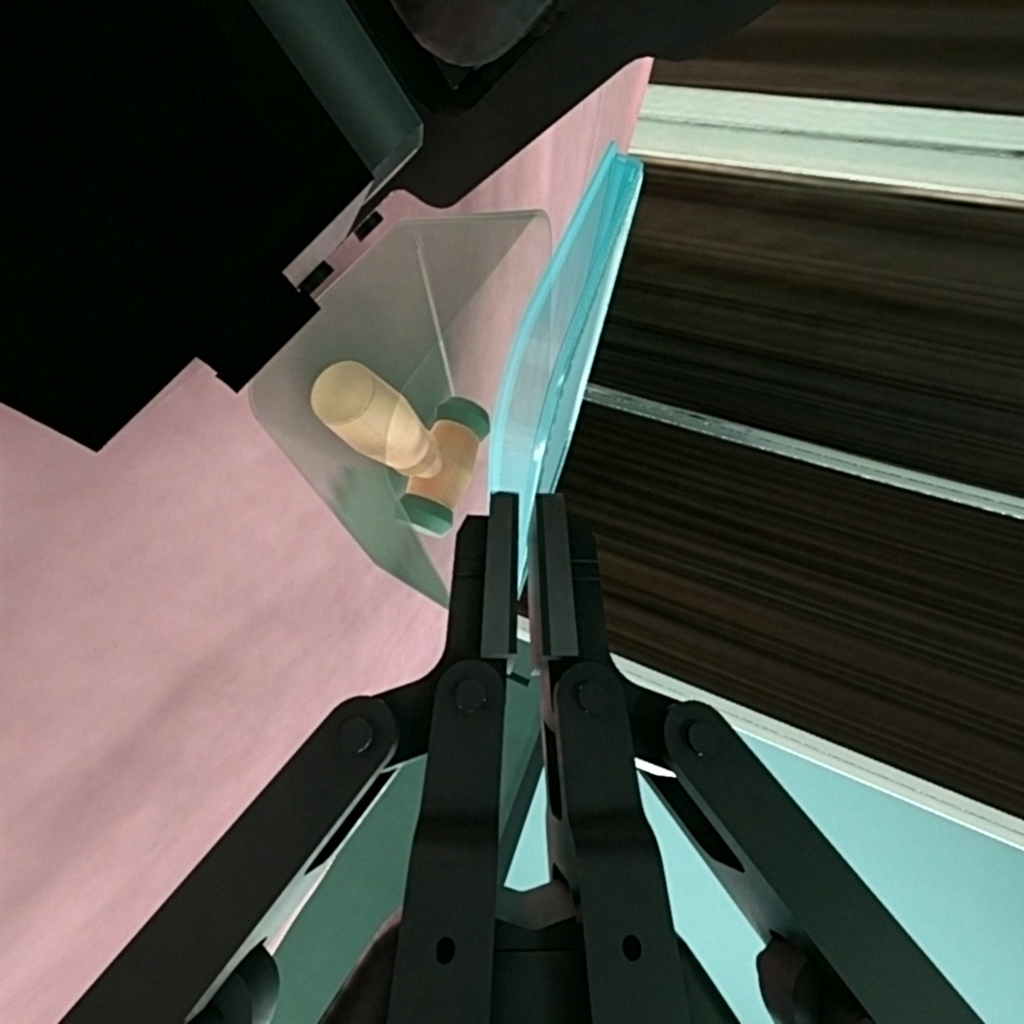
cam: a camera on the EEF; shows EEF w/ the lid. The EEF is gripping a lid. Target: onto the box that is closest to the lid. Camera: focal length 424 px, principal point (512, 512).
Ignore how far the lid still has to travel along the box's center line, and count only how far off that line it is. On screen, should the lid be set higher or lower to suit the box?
lower
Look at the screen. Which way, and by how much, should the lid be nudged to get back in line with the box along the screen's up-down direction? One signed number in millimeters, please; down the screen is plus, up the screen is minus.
+13.8 mm
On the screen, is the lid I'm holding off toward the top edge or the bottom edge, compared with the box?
top
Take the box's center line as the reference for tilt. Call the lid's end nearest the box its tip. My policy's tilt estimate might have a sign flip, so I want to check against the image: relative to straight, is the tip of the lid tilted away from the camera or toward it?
The tip is tilted toward the camera.
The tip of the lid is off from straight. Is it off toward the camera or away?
toward
